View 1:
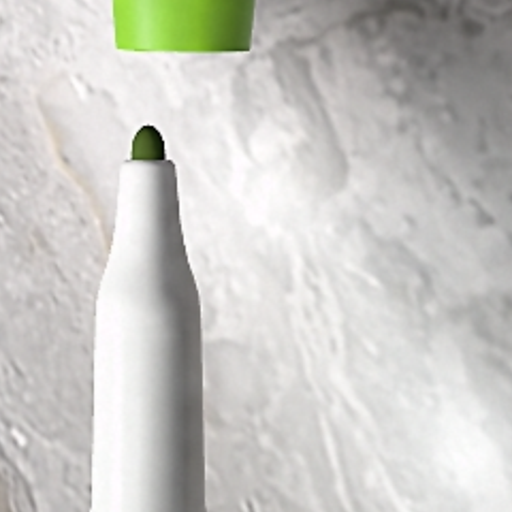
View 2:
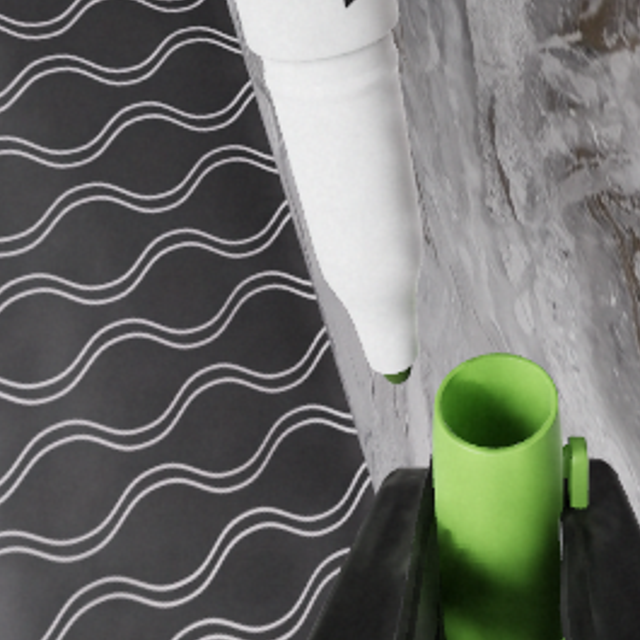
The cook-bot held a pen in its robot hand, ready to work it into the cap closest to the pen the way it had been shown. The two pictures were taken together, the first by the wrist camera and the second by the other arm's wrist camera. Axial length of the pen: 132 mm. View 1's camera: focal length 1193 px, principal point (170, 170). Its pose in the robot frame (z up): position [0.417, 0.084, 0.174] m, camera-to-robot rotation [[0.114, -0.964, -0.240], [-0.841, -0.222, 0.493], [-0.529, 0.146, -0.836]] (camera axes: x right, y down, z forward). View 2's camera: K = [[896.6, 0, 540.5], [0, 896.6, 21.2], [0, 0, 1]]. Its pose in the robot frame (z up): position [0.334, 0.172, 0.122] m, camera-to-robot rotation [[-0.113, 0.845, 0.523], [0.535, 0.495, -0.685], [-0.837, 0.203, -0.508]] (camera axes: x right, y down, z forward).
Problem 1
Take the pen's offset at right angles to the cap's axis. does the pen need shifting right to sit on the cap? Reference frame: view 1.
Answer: yes
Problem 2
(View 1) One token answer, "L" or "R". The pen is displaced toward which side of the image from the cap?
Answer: L
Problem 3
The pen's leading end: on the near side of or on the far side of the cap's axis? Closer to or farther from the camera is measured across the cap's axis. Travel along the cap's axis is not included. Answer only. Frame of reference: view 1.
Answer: near side
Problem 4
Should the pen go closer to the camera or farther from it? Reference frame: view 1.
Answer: Farther
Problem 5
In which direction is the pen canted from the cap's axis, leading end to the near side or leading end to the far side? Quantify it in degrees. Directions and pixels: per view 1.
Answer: 5° to the far side
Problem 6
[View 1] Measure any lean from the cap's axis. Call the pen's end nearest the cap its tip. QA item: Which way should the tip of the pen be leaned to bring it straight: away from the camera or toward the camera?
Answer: The tip should be leaned 5° toward the camera.
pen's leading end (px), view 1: (148, 124)
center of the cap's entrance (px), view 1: (183, 49)
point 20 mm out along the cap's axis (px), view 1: (179, 292)
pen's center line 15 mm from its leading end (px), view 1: (148, 323)
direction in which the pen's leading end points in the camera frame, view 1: [0.00, -1.00, -0.05]
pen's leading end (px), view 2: (399, 381)
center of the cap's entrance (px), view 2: (496, 400)
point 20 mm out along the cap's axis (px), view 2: (490, 216)
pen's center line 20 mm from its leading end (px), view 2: (356, 180)
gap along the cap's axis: 5 mm
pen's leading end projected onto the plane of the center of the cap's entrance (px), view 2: (404, 426)
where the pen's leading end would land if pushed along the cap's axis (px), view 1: (149, 52)
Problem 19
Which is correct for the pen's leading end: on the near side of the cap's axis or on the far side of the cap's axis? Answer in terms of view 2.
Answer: near side
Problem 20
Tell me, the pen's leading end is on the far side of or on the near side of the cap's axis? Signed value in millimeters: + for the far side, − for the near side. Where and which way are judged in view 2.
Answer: -2
